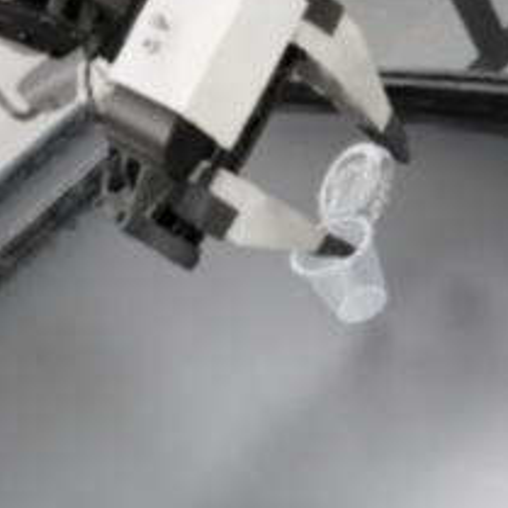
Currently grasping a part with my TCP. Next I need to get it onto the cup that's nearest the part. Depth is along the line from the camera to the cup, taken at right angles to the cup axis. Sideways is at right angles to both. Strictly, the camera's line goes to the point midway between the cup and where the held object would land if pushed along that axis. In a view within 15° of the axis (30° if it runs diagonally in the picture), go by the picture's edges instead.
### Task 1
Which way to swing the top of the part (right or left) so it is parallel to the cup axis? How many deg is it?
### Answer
Right, 23°
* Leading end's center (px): (359, 191)
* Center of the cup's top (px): (330, 243)
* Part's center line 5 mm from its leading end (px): (351, 185)
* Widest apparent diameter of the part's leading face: 98 px
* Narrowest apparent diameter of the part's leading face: 54 px
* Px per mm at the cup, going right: 2.1
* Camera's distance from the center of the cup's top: 45.3 cm
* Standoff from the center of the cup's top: 11.9 mm
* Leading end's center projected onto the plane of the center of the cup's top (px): (370, 212)
